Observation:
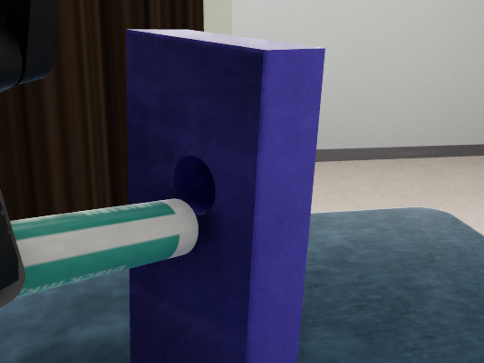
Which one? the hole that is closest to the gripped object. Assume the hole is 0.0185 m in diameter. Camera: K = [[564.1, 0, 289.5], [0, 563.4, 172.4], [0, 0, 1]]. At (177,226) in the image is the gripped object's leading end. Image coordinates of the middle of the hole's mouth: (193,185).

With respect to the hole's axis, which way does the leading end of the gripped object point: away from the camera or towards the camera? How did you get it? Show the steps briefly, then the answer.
If it were straight, the gripped object would be seen about 53° from end-on
It's seen about 45° from end-on
Its tail end leans 53 - 45 = 8° towards the camera, so its leading end points away from the camera
Answer: away
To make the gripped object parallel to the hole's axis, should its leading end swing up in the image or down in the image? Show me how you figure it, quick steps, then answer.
Leading end at (177,226)
30 mm back along its center line: (93,243)
If it were straight, that would be at (87,257)
The difference has a component of 11.9 px up in the image
At about 3.9 px/mm, that's 11.9 / 3.9 = 3.1 mm
Its tail end leans asin(3.1 / 30) = 6° that way, so its leading end points down in the image
Answer: up
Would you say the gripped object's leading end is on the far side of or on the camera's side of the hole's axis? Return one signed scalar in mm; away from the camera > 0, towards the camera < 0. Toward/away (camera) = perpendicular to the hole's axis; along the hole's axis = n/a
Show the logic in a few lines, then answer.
Leading end at (177,226), hole at (193,185)
Gap along the axis ≈ 6.7 mm
Pushed straight in, it lands at (194,221)
Its miss has a component of 9.7 px away from the camera
Scale that way ≈ 2.11 px/mm
Offset = 9.7 / 2.11 = 4.6 mm
Answer: 4.6
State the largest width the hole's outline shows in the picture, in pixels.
61 px
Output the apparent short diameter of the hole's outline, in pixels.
39 px
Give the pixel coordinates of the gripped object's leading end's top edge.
(171,199)
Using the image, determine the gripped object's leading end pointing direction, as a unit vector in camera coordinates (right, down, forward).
[0.54, -0.06, 0.84]
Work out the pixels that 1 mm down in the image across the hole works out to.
3.3
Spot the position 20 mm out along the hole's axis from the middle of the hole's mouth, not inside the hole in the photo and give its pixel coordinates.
(139,200)
